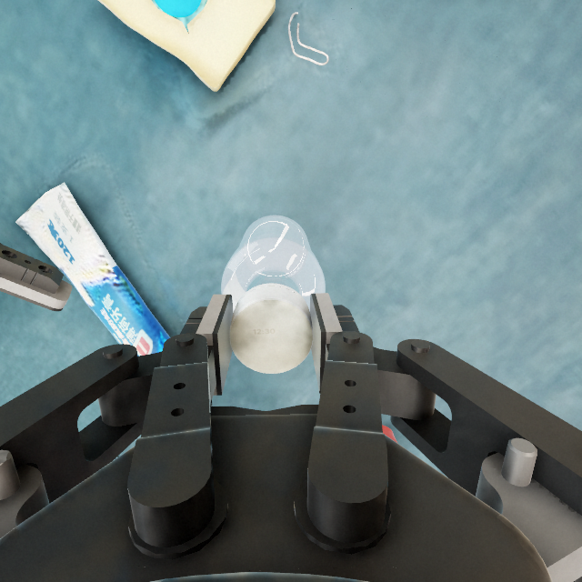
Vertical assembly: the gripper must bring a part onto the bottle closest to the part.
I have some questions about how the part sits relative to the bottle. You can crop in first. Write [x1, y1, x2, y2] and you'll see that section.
[200, 250, 330, 380]
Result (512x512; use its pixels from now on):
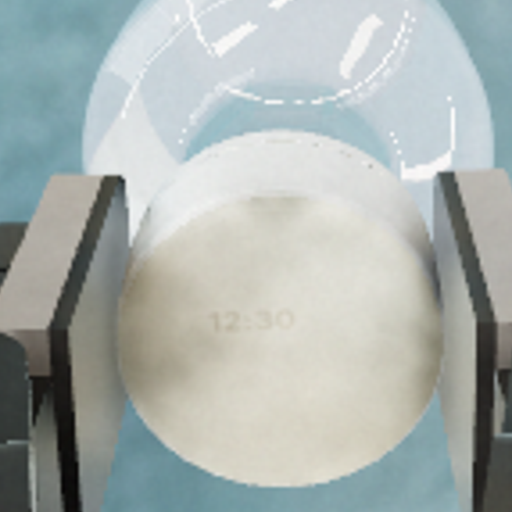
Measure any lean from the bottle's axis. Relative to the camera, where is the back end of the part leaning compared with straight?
Away from the camera
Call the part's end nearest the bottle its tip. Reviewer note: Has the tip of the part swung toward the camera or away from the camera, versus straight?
The tip has swung 5° toward the camera.
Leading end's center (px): (283, 271)
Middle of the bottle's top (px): (286, 214)
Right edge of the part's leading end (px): (433, 280)
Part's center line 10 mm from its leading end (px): (281, 314)
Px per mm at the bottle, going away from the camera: 8.2
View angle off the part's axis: 25°
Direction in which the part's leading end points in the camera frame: [-0.03, -0.35, 0.94]
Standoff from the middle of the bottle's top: 21.5 mm
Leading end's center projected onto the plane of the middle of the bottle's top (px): (287, 211)
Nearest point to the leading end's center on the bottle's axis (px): (281, 274)
